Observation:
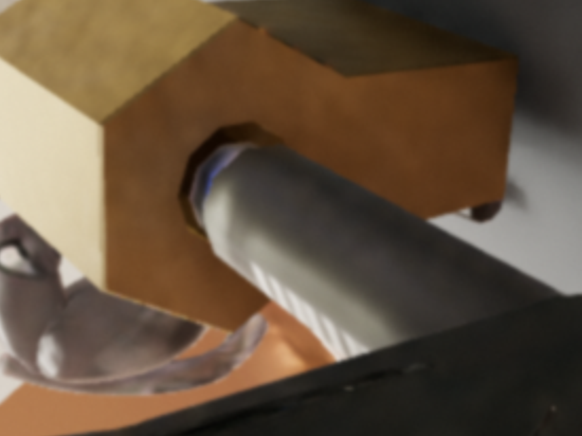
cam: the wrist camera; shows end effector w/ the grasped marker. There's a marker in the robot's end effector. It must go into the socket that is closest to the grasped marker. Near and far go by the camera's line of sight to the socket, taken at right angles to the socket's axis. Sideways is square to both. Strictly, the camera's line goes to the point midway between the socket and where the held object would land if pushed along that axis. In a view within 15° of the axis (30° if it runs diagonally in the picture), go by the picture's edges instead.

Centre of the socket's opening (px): [236, 184]
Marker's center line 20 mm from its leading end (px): [306, 236]
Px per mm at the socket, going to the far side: 6.3
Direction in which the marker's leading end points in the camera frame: [-0.40, -0.27, 0.88]
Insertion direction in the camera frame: [-0.51, -0.33, 0.80]
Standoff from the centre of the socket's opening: 3.6 mm
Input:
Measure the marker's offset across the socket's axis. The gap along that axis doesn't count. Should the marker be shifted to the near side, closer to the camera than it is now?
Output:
No
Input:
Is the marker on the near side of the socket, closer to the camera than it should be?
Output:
Yes
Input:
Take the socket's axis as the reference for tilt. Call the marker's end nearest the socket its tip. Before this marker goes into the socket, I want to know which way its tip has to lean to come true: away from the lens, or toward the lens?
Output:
Toward the lens
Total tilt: 8.5 degrees
